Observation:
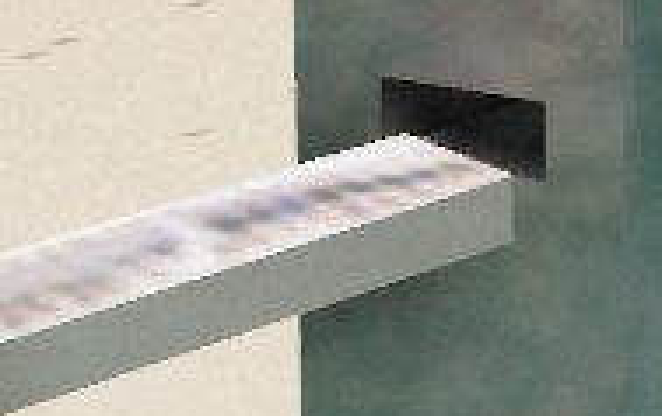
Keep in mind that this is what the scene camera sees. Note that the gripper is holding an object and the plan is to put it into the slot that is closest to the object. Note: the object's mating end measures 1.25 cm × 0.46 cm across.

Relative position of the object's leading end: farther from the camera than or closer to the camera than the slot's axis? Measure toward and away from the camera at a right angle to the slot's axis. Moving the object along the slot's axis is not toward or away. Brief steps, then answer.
Leading end at (466, 183), slot at (461, 128)
Gap along the axis ≈ 2.7 mm
Pushed straight in, it lands at (488, 175)
Its miss has a component of 8.5 px closer to the camera
Scale that way ≈ 11.97 px/mm
Offset = 8.5 / 11.97 = 0.7 mm
Answer: Closer

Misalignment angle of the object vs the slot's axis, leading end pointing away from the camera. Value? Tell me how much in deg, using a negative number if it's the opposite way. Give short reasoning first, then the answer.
Leading end at (466, 183)
30 mm back along its center line: (112, 294)
If it were straight, that would be at (188, 293)
The difference has a component of 78.7 px farther from the camera
At about 12.11 px/mm, that's 78.7 / 12.11 = 6.5 mm
Its back end leans asin(6.5 / 30) = 13° that way, so its leading end points closer to the camera
Answer: -13

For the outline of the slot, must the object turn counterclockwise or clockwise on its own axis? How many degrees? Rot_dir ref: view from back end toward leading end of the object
1° counterclockwise

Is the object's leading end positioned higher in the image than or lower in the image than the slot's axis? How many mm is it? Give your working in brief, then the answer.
Leading end at (466, 183), slot at (461, 128)
Gap along the axis ≈ 2.7 mm
Pushed straight in, it lands at (488, 175)
Its miss has a component of 53.8 px down in the image
Scale that way ≈ 14.86 px/mm
Offset = 53.8 / 14.86 = 3.6 mm
Answer: 3.6 mm lower
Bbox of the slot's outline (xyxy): [379, 76, 545, 181]
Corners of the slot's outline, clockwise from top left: (379, 76), (545, 102), (545, 181), (380, 152)
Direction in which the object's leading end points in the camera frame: [0.80, -0.20, 0.57]
